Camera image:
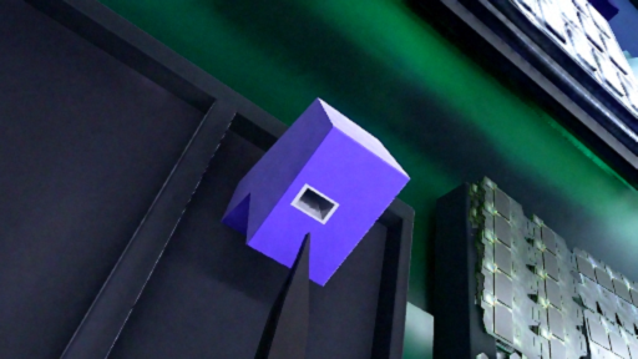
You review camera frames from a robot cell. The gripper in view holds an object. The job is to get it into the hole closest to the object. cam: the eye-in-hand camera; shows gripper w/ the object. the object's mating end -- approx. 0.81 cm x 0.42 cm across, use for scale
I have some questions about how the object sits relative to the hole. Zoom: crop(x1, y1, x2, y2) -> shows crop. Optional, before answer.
crop(240, 150, 370, 280)
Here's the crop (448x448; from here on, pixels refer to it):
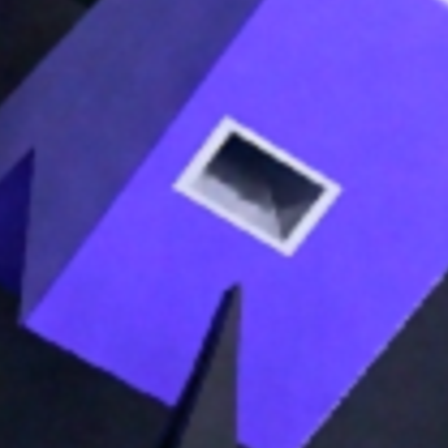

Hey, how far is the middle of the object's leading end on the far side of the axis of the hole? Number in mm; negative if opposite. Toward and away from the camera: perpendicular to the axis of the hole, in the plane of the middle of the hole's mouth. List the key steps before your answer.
Leading end at (233, 289), hole at (258, 187)
Gap along the axis ≈ 14.9 mm
Pushed straight in, it lands at (219, 213)
Its miss has a component of 16.9 px away from the camera
Scale that way ≈ 9.67 px/mm
Offset = 16.9 / 9.67 = 1.7 mm
Answer: +1.7

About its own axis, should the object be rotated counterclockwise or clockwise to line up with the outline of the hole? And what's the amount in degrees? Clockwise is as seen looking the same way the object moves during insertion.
Counterclockwise, 13°

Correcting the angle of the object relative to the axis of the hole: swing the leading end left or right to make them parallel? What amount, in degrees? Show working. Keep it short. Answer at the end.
Leading end at (233, 289)
20 mm back along its center line: (197, 437)
If it were straight, that would be at (257, 422)
The difference has a component of 61.7 px left
At about 14.0 px/mm, that's 61.7 / 14.0 = 4.4 mm
Its rear end leans asin(4.4 / 20) = 13° that way, so its leading end points right
Answer: Left, 13°

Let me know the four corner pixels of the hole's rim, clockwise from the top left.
(232, 130), (326, 188), (283, 243), (189, 187)

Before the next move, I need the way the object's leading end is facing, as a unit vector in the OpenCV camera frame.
[0.10, -0.42, 0.90]

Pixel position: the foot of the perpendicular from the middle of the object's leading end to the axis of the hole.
(276, 261)
